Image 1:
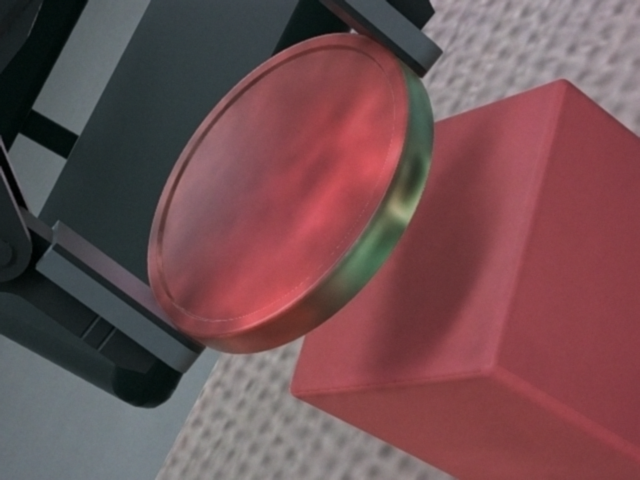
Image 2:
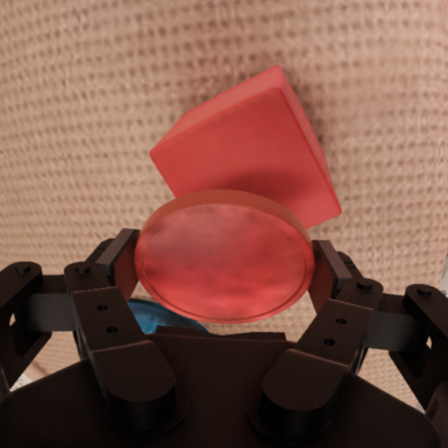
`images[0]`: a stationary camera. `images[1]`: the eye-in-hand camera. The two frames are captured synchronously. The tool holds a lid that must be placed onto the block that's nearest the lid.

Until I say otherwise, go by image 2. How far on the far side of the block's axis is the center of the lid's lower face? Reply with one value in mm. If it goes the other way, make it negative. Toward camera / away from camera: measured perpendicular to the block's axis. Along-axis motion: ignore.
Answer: 15.0

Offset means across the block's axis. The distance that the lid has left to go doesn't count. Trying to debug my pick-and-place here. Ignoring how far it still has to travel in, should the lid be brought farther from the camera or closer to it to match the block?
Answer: Closer

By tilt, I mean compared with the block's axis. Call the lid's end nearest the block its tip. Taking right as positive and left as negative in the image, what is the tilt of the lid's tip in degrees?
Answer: -6°

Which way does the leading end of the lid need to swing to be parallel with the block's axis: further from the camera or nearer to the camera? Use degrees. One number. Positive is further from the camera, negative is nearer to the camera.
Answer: 7

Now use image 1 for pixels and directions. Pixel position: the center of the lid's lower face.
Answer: (296, 198)

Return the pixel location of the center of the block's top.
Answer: (416, 242)

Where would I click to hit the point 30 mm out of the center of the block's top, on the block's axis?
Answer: (316, 181)

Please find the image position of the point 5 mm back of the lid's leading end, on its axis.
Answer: (280, 186)

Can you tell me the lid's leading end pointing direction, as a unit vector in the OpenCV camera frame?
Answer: [0.65, 0.47, 0.60]

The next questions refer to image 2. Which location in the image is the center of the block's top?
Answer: (245, 185)

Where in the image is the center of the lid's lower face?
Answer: (224, 259)

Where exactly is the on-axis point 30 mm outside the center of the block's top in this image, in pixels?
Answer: (238, 218)

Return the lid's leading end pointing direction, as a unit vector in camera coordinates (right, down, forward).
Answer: [0.01, -0.49, 0.87]

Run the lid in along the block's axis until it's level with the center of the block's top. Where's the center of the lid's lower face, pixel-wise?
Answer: (235, 210)

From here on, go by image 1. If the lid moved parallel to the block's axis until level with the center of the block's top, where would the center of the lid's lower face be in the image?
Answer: (433, 280)
